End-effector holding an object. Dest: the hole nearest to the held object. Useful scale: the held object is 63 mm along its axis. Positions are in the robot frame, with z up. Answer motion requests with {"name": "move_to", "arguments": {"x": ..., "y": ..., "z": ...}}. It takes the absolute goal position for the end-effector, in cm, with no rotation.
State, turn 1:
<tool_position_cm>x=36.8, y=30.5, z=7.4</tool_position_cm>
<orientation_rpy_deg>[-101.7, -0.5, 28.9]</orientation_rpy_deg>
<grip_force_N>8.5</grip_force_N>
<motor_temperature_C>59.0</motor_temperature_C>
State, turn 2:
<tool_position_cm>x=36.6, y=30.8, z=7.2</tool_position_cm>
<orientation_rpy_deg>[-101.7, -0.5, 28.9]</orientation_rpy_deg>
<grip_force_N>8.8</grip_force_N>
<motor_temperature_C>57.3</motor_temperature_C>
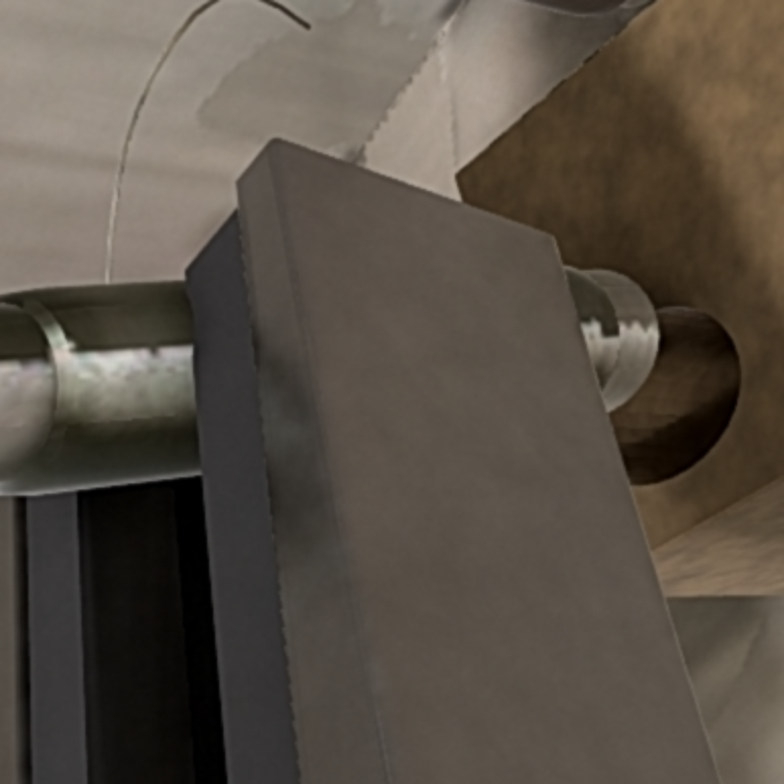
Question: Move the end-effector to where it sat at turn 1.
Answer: {"name": "move_to", "arguments": {"x": 36.8, "y": 30.5, "z": 7.4}}
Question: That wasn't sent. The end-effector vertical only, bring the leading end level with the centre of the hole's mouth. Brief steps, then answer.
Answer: Now at x=36.6, y=30.8, z=7.2
Move by x=0.0, y=0.0, z=-0.3
x: 36.6 + 0.0 = 36.6
y: 30.8 + 0.0 = 30.8
z: 7.2 - 0.3 = 6.9
Answer: {"name": "move_to", "arguments": {"x": 36.6, "y": 30.8, "z": 6.9}}
